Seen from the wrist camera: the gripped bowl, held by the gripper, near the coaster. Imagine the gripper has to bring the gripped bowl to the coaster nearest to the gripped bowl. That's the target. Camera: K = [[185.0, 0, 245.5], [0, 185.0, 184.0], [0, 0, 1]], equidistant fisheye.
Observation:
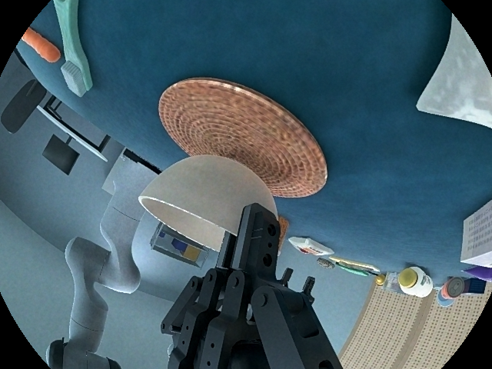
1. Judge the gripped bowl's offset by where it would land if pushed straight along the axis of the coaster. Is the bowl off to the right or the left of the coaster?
It's off to the right.
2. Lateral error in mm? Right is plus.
6.7 mm
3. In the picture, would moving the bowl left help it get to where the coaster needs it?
Yes
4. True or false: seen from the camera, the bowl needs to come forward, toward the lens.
True
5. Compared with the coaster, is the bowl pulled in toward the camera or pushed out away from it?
Pushed out
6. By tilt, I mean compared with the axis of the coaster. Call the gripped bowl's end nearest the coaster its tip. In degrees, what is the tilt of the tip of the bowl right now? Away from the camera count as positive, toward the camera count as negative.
+11.8°
